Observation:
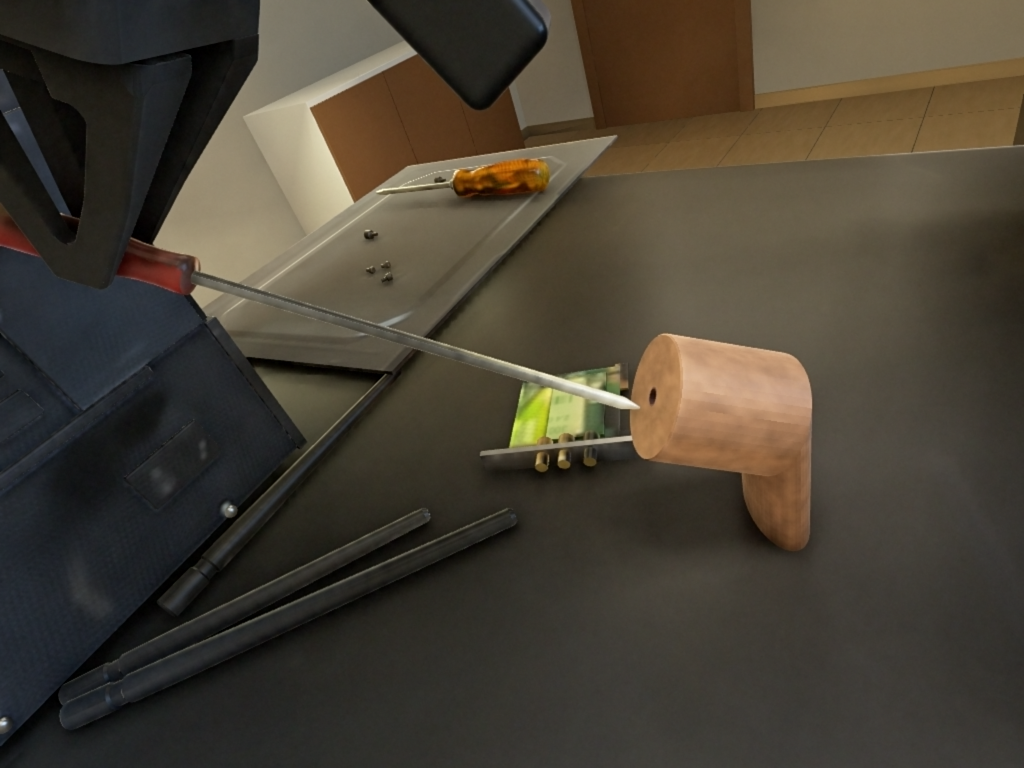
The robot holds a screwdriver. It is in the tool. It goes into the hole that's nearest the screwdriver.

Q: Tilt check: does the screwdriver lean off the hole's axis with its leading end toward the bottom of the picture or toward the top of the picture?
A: Down
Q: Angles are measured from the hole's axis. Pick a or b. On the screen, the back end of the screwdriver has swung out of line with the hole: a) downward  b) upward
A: b
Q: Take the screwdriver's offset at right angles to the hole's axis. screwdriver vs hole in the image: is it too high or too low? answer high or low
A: low
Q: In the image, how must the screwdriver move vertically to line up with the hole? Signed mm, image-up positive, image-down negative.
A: +4.4 mm
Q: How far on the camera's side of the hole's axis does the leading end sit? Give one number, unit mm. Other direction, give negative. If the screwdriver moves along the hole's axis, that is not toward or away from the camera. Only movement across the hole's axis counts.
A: 4.0
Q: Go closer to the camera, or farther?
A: Farther.
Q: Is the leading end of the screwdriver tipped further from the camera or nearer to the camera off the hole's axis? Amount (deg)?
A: Nearer, 1°
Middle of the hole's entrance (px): [652, 396]
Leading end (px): [639, 407]
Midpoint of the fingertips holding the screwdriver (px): [101, 271]
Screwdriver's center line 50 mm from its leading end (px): [495, 365]
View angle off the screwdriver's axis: 71°
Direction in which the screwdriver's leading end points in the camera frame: [0.95, 0.28, 0.11]
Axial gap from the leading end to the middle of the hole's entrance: 5.6 mm
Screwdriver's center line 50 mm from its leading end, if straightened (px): [491, 386]
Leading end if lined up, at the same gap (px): [637, 394]
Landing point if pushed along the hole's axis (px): [655, 410]
